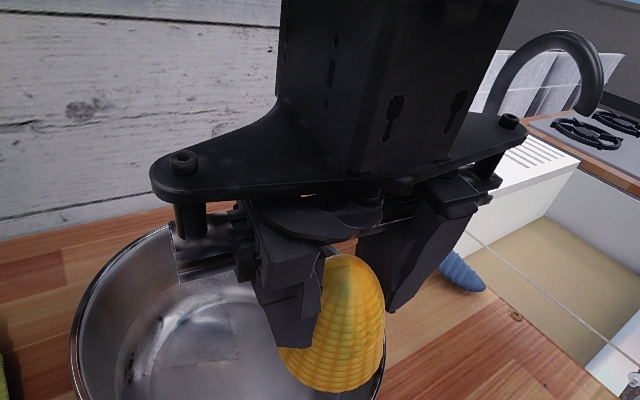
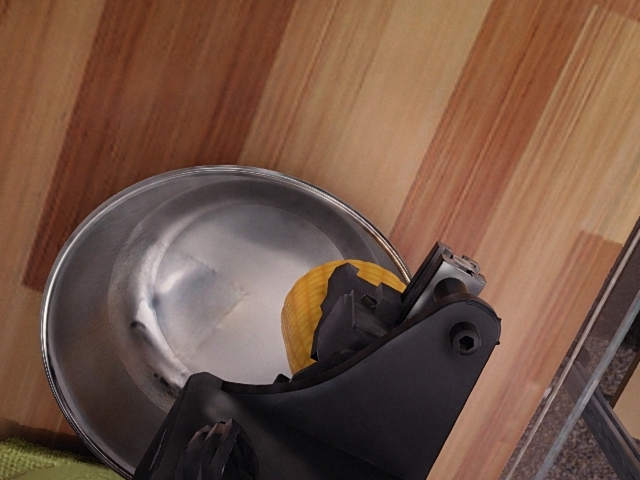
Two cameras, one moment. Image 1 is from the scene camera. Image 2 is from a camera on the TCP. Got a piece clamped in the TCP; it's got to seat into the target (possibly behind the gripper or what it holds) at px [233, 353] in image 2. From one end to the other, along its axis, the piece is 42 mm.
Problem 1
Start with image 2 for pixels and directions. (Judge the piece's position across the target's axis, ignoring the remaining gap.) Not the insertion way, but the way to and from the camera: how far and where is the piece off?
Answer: 19 mm too close to the camera
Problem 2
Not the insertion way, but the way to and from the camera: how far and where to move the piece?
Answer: 19 mm farther from the camera
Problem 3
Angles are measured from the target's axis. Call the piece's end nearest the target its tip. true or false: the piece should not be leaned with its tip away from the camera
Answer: false
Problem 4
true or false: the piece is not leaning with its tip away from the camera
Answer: true
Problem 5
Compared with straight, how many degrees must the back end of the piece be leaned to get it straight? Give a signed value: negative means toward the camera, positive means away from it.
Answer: -5°
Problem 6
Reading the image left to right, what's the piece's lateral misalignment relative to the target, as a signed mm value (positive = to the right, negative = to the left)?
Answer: +32 mm
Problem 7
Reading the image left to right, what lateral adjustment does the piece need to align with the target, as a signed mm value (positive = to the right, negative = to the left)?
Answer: -32 mm
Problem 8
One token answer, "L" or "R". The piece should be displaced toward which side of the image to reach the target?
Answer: L
